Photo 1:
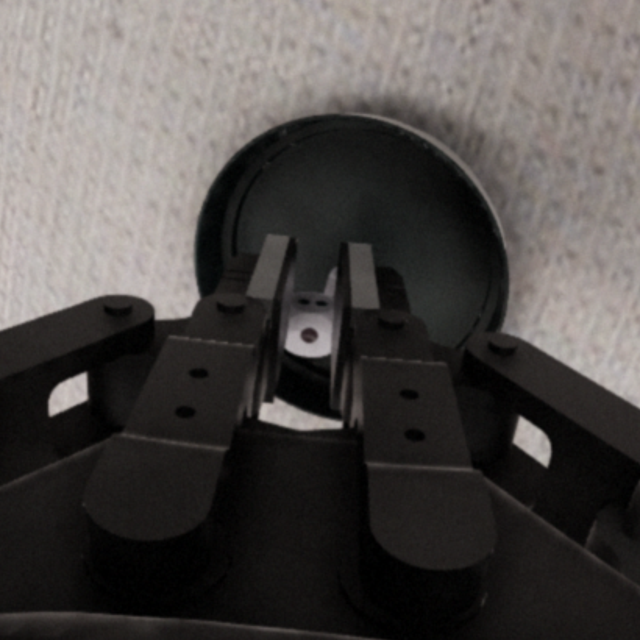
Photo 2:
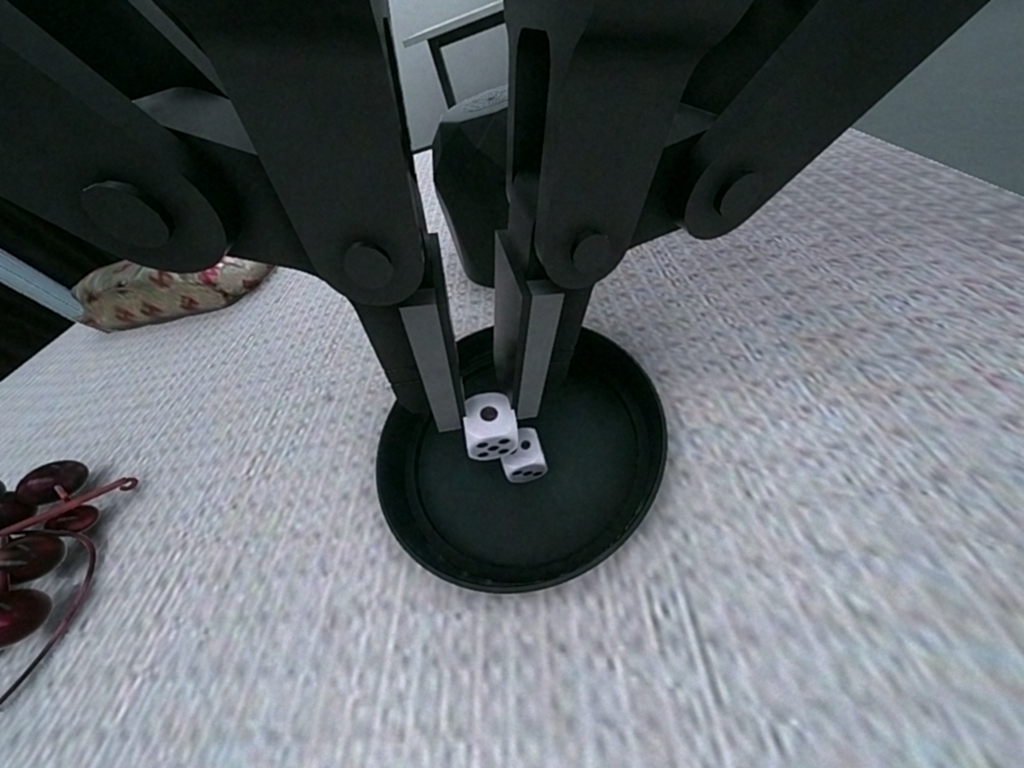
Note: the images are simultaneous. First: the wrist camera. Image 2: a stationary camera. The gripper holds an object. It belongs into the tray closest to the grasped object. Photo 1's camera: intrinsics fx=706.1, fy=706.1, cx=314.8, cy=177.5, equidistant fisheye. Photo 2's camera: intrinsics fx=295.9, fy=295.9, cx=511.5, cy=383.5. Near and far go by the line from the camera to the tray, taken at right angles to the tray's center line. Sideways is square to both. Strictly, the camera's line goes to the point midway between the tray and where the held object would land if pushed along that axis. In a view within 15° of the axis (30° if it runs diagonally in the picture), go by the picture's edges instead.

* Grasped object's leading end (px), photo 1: [311, 313]
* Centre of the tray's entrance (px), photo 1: [341, 280]
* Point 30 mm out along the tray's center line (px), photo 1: [300, 328]
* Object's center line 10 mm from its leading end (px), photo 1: [309, 332]
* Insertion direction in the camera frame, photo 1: [0.31, -0.20, 0.93]
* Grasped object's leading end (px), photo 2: [489, 437]
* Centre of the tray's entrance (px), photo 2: [507, 418]
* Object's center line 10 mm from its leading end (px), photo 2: [489, 417]
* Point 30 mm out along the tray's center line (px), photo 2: [471, 345]
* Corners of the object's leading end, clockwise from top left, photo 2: [464, 422], [507, 415], [516, 454], [469, 463]
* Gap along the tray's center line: 5.7 mm
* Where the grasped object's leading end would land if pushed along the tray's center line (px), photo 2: [495, 447]
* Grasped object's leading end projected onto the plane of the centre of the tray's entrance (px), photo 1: [319, 304]

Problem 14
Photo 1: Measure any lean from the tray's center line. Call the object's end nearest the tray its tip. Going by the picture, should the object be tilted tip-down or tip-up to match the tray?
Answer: tip-down

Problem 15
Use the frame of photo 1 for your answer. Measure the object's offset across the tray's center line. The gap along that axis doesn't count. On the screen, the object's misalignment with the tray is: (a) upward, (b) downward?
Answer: (b) downward

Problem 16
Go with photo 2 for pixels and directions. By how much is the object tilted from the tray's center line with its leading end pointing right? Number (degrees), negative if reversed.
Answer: -14.9

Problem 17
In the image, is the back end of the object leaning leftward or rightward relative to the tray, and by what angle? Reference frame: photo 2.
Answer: Rightward, 14.9°
